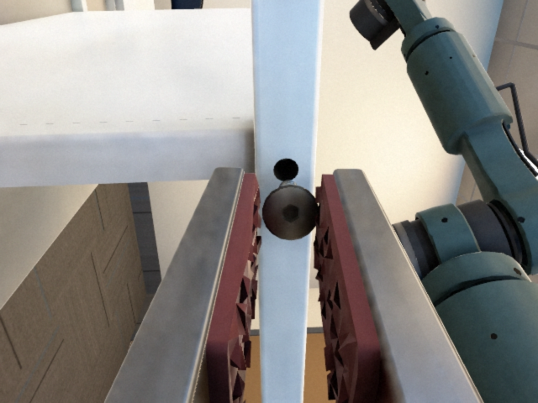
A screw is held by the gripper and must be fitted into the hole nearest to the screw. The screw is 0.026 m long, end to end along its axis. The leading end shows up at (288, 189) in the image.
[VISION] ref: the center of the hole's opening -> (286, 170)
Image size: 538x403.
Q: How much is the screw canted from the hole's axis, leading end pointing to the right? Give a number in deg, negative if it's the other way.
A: +1
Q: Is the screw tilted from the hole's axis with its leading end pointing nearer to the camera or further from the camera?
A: Further
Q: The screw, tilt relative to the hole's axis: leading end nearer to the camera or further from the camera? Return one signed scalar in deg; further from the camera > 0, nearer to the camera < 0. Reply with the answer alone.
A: +18
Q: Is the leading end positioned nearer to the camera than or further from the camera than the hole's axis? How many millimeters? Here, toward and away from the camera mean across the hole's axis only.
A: 2.6 mm further
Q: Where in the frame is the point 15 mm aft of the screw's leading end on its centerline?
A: (289, 201)
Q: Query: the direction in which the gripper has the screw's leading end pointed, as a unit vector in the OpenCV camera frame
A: [0.03, -0.20, 0.98]
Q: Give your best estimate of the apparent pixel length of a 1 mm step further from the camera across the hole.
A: 3.6
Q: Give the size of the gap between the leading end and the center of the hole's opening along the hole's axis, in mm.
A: 5.4
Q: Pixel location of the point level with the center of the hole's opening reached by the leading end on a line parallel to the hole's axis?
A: (286, 179)
